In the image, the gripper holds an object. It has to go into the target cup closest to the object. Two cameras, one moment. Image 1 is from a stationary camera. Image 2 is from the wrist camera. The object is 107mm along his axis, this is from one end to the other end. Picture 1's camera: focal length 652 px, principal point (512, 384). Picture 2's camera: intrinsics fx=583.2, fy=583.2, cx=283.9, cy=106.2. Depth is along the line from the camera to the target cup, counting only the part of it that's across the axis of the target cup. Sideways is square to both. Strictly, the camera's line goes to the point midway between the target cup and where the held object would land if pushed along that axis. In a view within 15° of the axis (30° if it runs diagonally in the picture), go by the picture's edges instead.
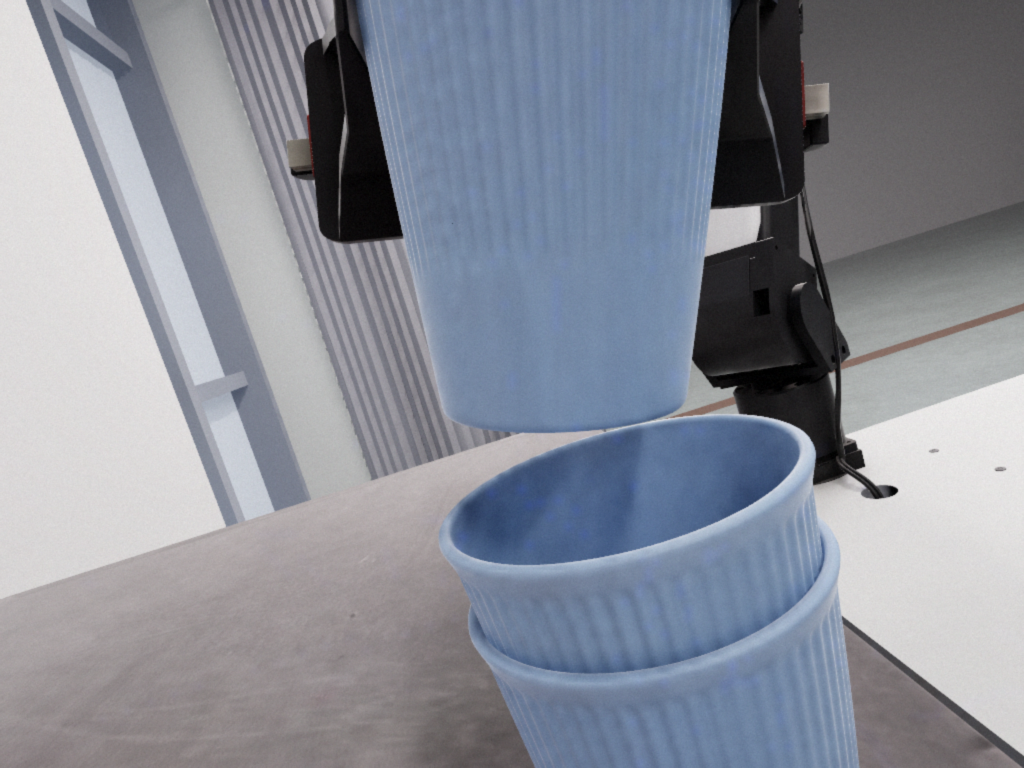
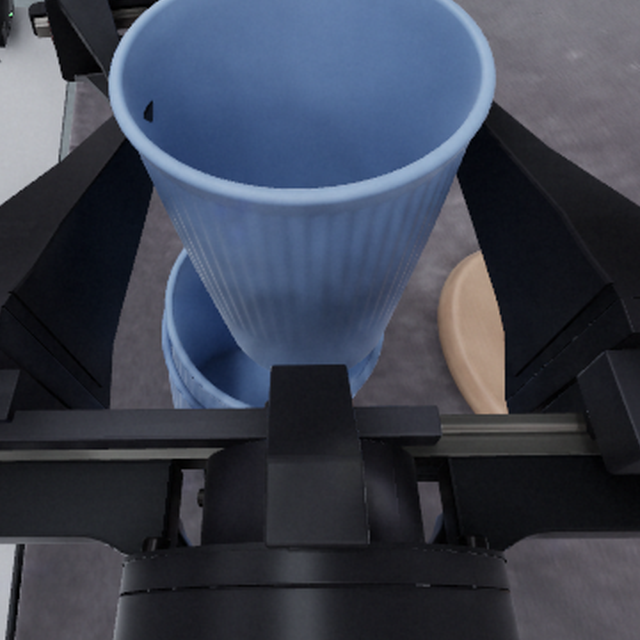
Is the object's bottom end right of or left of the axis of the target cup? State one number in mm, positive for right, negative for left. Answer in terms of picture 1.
-6.5
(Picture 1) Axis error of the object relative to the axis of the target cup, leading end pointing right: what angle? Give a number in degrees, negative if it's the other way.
-13.1
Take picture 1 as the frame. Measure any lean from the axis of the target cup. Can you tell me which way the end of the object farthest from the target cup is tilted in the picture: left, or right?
Right
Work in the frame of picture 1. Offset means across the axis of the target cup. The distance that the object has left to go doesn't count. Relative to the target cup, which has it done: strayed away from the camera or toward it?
away
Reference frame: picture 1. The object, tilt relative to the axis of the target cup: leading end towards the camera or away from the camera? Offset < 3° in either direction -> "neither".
neither
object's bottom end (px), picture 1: (563, 403)
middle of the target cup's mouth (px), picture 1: (614, 477)
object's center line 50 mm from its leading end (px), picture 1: (551, 181)
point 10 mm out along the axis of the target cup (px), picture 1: (602, 435)
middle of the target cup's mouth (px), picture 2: (278, 299)
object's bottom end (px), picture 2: (306, 298)
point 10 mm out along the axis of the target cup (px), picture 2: (283, 285)
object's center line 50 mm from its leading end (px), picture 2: (304, 209)
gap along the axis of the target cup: 17.6 mm
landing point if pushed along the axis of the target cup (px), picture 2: (296, 321)
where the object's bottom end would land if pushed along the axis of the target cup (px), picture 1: (583, 473)
